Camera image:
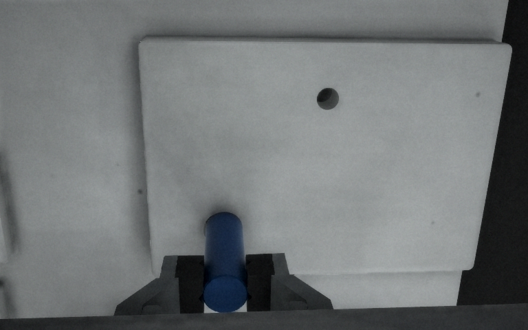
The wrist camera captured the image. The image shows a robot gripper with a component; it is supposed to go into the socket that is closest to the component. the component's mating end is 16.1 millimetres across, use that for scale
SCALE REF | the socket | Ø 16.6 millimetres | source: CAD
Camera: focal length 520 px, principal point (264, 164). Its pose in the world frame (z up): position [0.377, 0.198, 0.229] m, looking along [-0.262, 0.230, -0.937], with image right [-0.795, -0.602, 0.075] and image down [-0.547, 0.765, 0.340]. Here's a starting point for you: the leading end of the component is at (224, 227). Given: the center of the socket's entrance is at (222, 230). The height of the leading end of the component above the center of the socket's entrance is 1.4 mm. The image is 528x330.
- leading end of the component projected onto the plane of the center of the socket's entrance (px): (224, 226)
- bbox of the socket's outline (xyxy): [203, 212, 241, 246]
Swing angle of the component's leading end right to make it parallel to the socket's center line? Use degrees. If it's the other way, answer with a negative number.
0
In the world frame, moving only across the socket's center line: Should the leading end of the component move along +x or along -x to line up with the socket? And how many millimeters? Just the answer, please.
0.5 mm -x
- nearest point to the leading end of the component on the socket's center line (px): (222, 231)
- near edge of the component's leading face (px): (224, 211)
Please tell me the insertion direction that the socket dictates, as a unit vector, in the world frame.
[0.00, 0.00, -1.00]
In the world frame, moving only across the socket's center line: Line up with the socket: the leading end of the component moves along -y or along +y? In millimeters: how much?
1.8 mm +y
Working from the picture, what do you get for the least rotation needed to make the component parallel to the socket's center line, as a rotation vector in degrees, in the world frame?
[0, 0, 0]
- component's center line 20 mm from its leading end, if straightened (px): (224, 250)
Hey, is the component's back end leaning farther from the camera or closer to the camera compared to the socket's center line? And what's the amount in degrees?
0°
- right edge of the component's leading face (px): (242, 227)
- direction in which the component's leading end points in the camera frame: [-0.07, -0.35, 0.93]
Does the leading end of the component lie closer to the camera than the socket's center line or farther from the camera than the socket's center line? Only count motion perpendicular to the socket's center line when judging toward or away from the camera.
closer
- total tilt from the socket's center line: 0°
